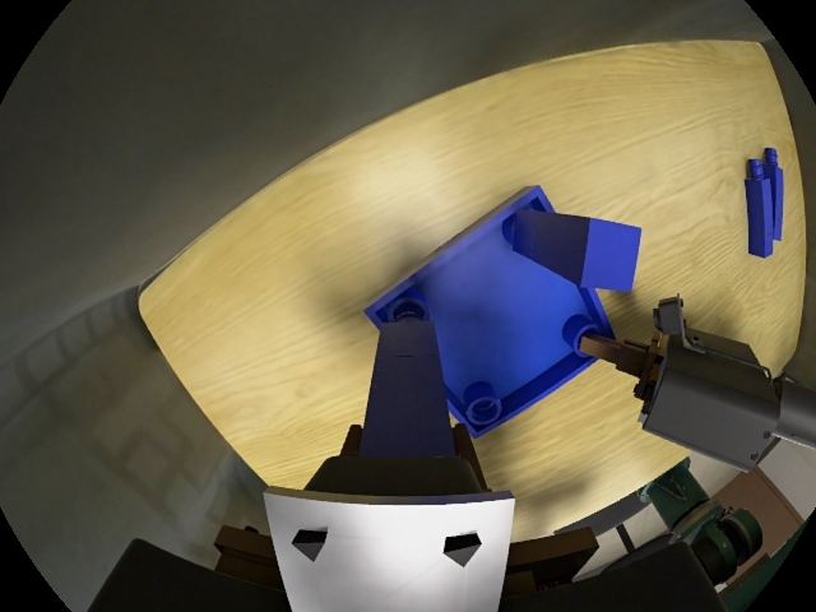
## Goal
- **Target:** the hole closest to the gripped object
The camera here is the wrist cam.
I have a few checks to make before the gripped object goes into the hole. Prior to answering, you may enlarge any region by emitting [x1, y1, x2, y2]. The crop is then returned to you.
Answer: [320, 250, 480, 410]
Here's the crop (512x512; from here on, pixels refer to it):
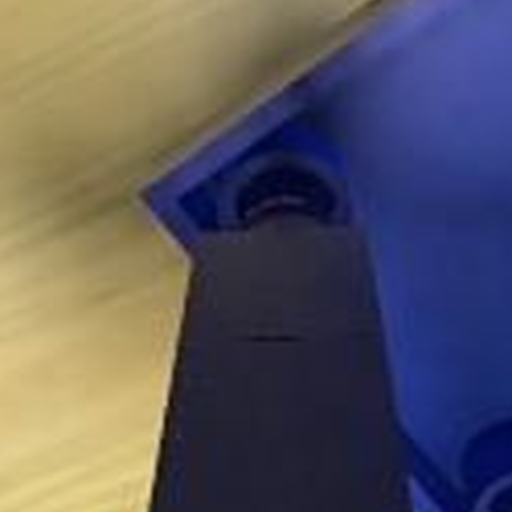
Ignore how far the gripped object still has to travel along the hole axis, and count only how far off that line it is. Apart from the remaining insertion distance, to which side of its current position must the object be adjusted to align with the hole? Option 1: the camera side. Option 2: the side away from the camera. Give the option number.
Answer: 2
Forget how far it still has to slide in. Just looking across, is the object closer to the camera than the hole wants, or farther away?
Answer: closer
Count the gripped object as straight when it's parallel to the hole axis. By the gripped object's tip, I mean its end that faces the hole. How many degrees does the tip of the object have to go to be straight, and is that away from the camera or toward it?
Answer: 4°, away from the camera
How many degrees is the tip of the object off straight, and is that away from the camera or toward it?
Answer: 4°, toward the camera
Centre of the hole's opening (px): (285, 215)
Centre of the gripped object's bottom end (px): (286, 242)
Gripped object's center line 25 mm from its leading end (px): (286, 302)
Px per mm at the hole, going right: 4.3
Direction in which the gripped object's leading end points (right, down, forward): [0.00, -0.38, 0.92]
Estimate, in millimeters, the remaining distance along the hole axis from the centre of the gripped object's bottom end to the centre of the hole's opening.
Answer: Unclear at this size: probably 14 to 38 mm. A closer look would settle it.
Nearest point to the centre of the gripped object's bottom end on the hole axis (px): (283, 265)
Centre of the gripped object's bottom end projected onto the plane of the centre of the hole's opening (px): (288, 194)
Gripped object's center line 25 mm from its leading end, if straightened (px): (284, 294)
